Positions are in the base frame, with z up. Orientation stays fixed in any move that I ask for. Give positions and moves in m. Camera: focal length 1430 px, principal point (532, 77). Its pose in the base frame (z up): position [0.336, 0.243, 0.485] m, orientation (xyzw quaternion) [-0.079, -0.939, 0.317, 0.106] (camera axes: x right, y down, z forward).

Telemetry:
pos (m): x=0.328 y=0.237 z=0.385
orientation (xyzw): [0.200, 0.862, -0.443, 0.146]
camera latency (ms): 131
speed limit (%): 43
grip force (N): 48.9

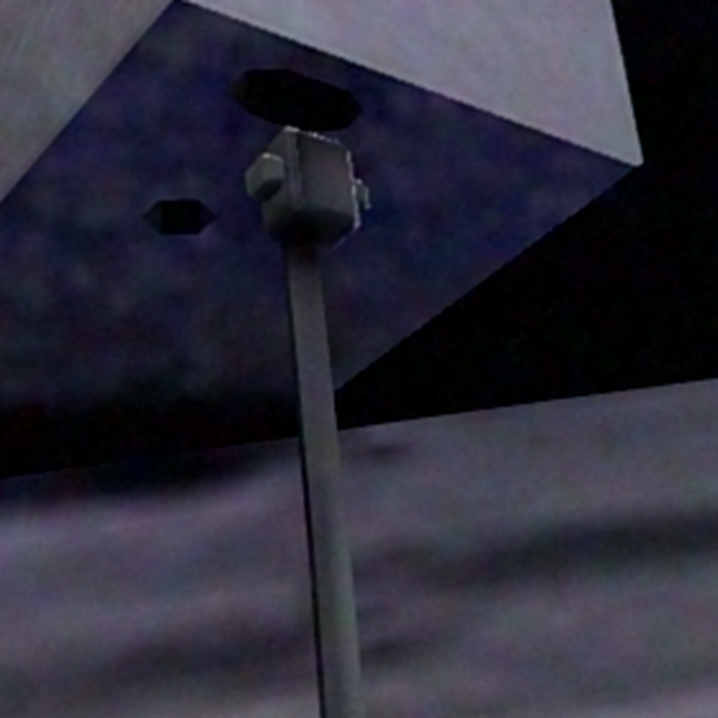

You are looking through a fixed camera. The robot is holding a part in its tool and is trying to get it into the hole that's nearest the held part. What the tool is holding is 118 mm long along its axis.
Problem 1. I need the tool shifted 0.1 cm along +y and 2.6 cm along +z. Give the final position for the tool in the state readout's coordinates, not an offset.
x=0.328 y=0.238 z=0.411
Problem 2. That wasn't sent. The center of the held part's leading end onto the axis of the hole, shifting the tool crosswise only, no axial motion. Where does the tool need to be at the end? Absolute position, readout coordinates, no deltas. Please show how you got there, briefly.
Now at x=0.328 y=0.237 z=0.385
Move by x=0.001 y=0.000 z=-0.001
x: 0.328 + 0.001 = 0.329
y: 0.237 + 0.000 = 0.237
z: 0.385 - 0.001 = 0.384
So: x=0.329 y=0.237 z=0.384
